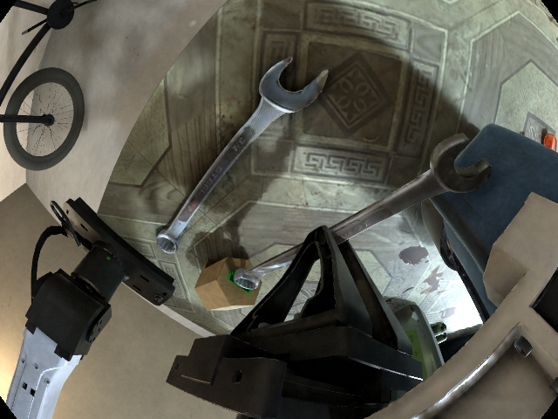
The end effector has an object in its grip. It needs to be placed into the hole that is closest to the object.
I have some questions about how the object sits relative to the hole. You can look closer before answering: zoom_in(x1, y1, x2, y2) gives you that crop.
zoom_in(200, 210, 330, 340)
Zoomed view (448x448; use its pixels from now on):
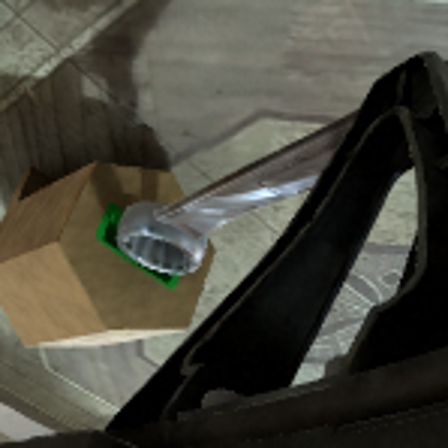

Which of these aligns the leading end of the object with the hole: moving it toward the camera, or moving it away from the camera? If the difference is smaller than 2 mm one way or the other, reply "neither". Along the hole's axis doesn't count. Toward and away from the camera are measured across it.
Away

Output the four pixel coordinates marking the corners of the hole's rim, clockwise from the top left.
[115, 208], [180, 254], [169, 284], [101, 238]

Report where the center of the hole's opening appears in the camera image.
[142, 247]

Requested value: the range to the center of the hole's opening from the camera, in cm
22.7 cm

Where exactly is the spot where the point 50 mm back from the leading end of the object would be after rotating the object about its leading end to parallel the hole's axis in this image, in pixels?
[261, 203]

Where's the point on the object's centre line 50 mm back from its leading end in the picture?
[249, 200]

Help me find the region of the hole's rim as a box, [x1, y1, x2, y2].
[101, 208, 180, 284]

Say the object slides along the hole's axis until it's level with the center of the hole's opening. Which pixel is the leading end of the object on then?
[132, 249]

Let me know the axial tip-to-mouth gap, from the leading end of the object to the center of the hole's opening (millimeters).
3 mm

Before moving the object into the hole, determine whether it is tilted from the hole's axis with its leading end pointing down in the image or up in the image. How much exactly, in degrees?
Down, 2 degrees

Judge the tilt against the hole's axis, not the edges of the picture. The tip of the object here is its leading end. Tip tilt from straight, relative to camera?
3° away from the camera.

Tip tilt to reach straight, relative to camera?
3° toward the camera.

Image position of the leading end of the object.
[139, 247]
